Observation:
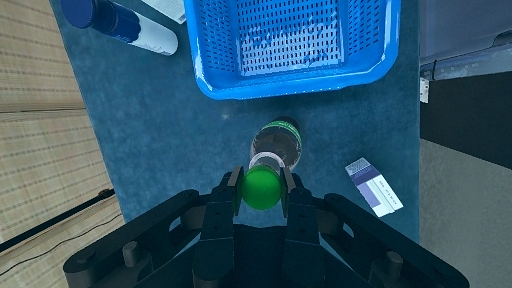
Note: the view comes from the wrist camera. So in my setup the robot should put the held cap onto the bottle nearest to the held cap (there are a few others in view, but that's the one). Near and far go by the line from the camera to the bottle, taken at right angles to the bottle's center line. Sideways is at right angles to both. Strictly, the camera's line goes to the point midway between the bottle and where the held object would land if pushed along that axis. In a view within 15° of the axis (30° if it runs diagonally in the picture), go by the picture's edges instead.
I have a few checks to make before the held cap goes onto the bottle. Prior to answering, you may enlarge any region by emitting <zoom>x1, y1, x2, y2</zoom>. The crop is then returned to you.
<zoom>220, 150, 320, 250</zoom>
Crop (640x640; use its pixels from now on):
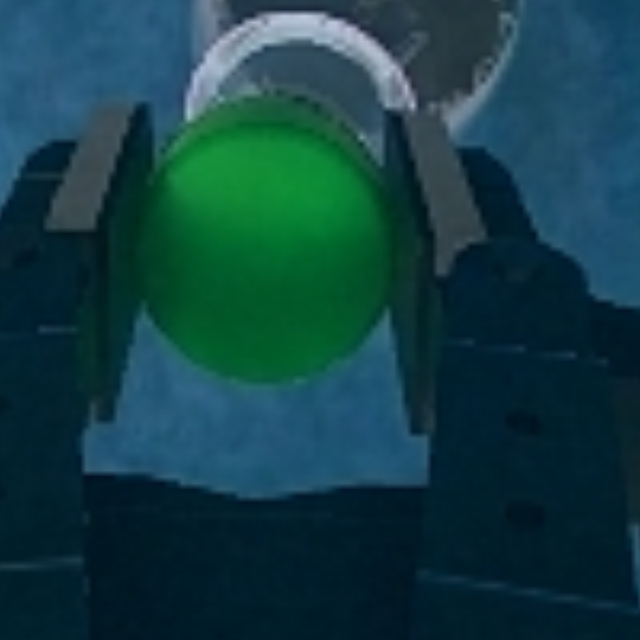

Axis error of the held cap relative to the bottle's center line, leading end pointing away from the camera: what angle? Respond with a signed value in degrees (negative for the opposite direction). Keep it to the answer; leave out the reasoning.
+13

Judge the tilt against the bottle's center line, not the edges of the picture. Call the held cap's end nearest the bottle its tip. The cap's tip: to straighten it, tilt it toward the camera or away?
Toward, by 13°.
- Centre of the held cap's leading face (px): (265, 217)
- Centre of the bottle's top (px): (278, 173)
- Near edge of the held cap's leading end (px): (313, 104)
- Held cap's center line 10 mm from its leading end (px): (264, 240)
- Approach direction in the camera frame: [0.22, -0.23, 0.95]
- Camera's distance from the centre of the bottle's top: 15.9 cm
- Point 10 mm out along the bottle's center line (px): (263, 206)
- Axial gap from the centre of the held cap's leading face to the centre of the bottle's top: 7.0 mm
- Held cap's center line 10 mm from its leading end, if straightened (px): (249, 254)
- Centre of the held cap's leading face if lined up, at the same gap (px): (268, 195)
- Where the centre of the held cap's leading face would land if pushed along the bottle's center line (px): (276, 194)
